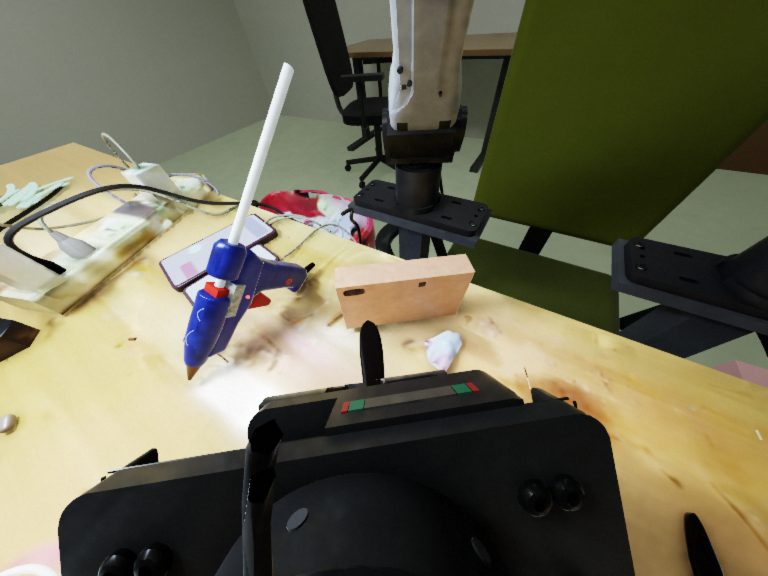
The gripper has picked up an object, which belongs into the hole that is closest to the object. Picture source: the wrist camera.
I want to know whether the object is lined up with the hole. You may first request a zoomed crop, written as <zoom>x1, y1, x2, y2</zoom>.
<zoom>280, 250, 430, 400</zoom>
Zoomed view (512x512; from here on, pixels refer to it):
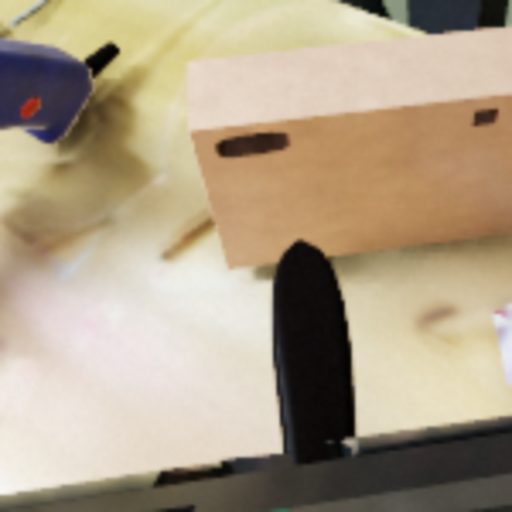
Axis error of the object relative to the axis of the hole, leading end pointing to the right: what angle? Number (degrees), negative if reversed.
1.3
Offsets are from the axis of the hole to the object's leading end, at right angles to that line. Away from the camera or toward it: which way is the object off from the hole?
toward
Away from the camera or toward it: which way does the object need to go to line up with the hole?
away
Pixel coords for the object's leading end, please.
x=301, y=245
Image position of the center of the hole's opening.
x=252, y=144
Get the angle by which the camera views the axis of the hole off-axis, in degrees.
52.0°
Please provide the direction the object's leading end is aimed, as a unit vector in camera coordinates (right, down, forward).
[-0.12, -0.80, 0.59]
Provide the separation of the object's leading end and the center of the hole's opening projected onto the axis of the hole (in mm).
31 mm
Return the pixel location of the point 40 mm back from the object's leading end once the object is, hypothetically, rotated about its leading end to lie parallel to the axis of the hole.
x=322, y=429
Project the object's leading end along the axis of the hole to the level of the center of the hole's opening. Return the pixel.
x=288, y=136
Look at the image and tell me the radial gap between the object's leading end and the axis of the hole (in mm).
9 mm
